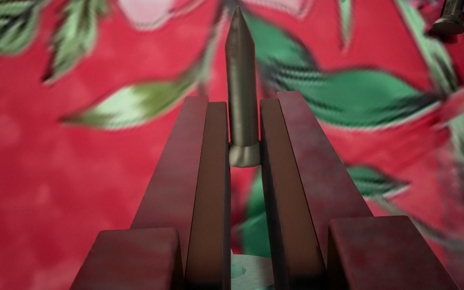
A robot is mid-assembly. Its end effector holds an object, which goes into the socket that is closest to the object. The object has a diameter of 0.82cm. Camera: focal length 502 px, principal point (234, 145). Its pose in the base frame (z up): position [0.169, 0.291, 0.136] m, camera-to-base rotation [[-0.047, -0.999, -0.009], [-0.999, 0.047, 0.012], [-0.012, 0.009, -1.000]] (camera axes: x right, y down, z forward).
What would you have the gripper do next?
Swing the object's back end 25 degrees to the far side, pivoting on its leading end. Shift the object 6.5 mm left. Then push it straight in.
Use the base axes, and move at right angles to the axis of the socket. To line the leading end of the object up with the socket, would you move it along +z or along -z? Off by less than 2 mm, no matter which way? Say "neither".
neither
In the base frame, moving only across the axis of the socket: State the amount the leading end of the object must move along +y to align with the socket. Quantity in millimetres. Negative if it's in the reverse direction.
6.5
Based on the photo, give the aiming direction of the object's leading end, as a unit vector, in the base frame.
[-0.91, -0.01, -0.42]
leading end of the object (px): (245, 156)
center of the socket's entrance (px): (211, 272)
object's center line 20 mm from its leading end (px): (239, 35)
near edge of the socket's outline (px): (210, 281)
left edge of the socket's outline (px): (176, 273)
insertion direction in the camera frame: [0.05, 1.00, 0.01]
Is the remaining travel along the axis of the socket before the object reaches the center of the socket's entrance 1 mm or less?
no
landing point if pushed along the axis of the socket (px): (250, 270)
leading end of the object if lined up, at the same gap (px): (206, 158)
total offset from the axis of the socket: 6.5 mm
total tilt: 25 degrees
